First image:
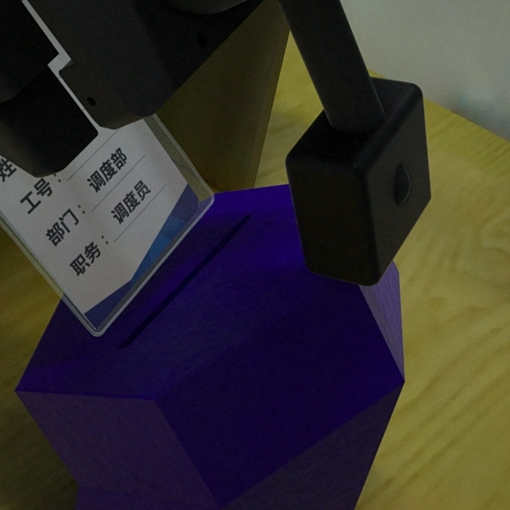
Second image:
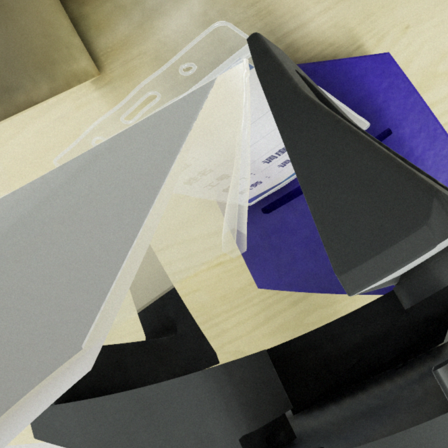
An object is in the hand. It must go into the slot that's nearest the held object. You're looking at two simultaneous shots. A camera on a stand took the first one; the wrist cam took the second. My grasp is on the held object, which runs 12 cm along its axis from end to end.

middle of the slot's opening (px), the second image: (325, 174)
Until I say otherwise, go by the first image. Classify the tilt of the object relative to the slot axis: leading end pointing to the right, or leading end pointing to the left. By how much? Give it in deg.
7.2 deg right
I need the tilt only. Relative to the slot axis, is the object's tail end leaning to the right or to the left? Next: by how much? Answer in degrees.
7.2 deg left
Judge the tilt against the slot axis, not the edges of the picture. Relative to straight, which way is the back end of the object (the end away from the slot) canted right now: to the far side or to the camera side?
Far side
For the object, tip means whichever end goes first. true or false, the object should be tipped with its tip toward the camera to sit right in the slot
false
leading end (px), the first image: (161, 266)
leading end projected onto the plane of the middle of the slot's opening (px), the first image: (171, 285)
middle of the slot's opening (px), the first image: (190, 277)
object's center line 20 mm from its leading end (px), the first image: (127, 222)
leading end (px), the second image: (308, 168)
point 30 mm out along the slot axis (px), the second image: (307, 169)
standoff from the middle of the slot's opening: 8.2 mm
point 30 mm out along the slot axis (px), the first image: (149, 205)
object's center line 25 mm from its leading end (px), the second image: (284, 160)
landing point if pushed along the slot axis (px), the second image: (313, 170)
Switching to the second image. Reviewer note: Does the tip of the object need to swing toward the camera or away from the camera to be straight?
The tip needs to swing 7.5° away from the camera.
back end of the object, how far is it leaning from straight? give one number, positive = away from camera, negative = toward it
+7.5°
